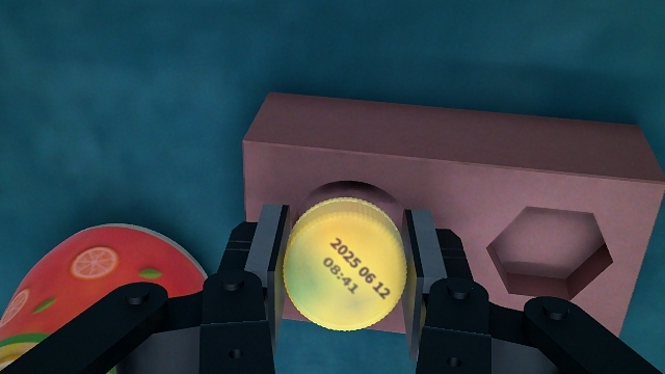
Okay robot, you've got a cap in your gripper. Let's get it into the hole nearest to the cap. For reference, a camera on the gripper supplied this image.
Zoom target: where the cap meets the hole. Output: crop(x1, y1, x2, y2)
crop(240, 104, 510, 374)
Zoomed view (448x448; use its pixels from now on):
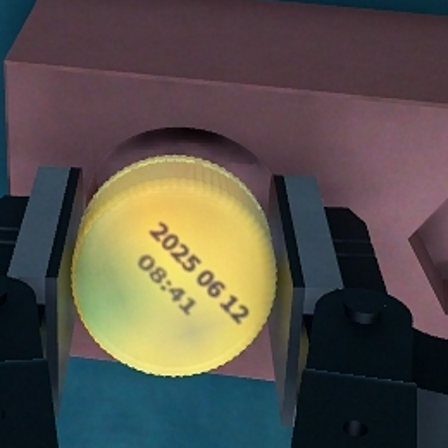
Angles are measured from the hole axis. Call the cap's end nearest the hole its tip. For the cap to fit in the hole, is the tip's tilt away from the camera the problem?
Yes
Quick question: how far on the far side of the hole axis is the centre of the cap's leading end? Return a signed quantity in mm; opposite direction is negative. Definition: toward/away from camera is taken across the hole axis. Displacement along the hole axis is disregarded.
-4.2
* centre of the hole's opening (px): (184, 214)
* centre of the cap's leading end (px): (173, 250)
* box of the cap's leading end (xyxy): [76, 154, 271, 342]
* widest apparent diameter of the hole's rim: 202 px
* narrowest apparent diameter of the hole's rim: 165 px
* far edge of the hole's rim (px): (168, 292)
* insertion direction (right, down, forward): [0.14, -0.50, 0.85]
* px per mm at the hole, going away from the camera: 4.8
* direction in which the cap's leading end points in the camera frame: [0.02, -0.18, 0.98]
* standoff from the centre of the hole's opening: 16.3 mm
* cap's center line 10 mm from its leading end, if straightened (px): (165, 288)
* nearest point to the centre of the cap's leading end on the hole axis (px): (172, 271)
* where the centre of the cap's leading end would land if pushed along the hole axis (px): (186, 193)
